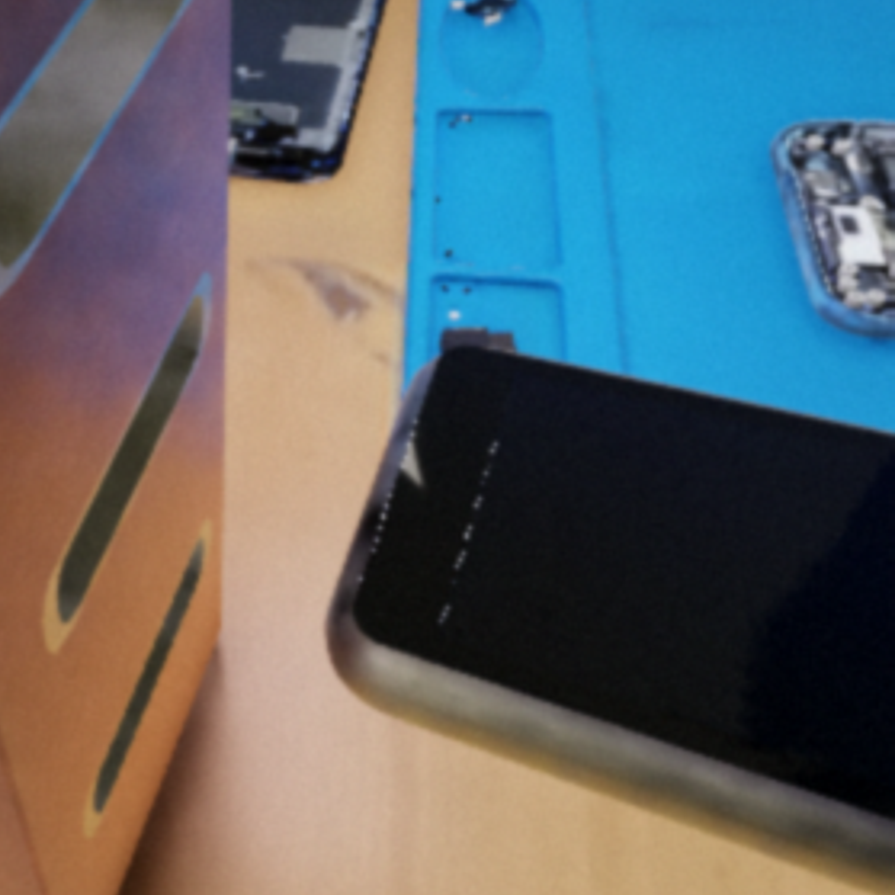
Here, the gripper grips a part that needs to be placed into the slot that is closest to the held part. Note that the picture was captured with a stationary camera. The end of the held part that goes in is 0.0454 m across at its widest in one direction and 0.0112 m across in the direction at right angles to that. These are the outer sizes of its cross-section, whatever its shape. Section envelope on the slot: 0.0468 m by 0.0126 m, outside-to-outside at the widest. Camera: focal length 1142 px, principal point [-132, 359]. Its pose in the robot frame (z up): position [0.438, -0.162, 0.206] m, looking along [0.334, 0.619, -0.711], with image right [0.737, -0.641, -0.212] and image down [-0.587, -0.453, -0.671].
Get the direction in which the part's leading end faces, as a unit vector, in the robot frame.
[-0.32, 0.95, -0.01]

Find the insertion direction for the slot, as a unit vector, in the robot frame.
[-0.33, 0.94, 0.00]

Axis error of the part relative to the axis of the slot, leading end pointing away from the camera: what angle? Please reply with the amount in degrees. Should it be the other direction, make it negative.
1

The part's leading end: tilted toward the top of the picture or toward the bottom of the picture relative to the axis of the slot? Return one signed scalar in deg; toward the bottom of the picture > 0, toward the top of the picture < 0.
0
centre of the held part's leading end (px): [367, 496]
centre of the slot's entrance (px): [137, 449]
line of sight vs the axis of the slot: 76°
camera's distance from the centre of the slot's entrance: 13.9 cm
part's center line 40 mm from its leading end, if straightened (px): [834, 626]
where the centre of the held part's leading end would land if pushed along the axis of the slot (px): [139, 434]
